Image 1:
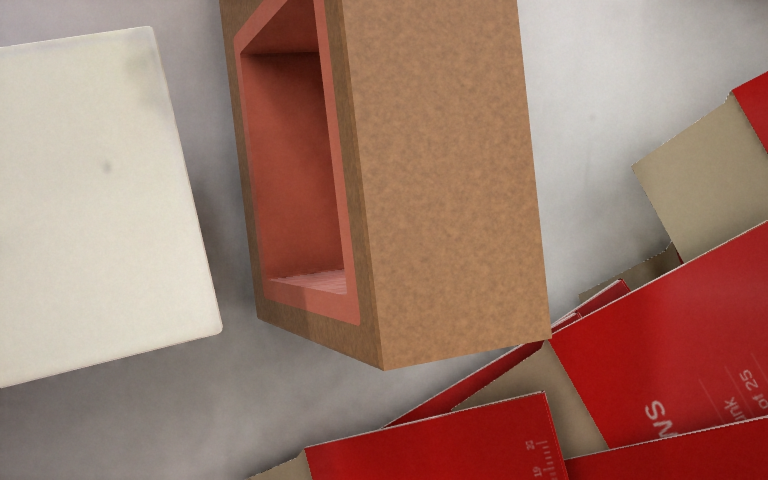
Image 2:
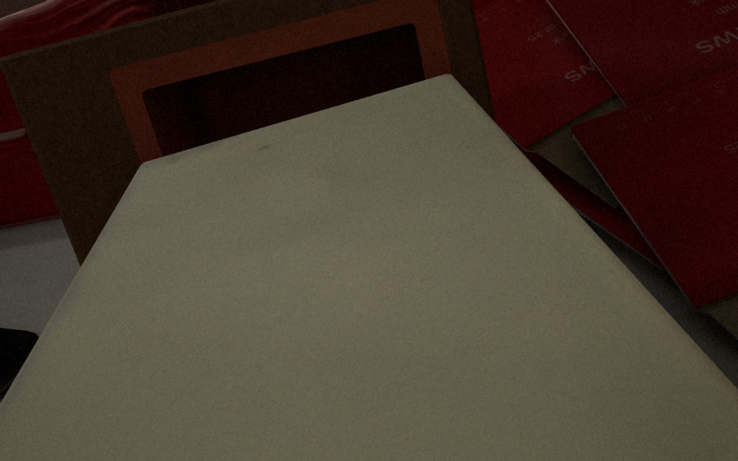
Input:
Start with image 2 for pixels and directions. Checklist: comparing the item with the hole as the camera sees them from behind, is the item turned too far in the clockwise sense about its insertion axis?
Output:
No

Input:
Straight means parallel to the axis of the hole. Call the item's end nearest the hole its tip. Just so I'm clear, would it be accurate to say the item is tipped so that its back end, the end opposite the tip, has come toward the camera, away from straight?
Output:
No

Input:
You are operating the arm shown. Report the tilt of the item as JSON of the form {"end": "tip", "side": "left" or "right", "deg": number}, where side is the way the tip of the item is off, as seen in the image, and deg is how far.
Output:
{"end": "tip", "side": "left", "deg": 8}

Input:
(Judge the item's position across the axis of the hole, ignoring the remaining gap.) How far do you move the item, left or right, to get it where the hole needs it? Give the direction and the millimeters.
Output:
11.7 mm left

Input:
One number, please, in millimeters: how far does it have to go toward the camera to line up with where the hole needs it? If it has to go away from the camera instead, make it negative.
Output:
+6.2 mm

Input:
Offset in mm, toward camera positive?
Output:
-6.2 mm
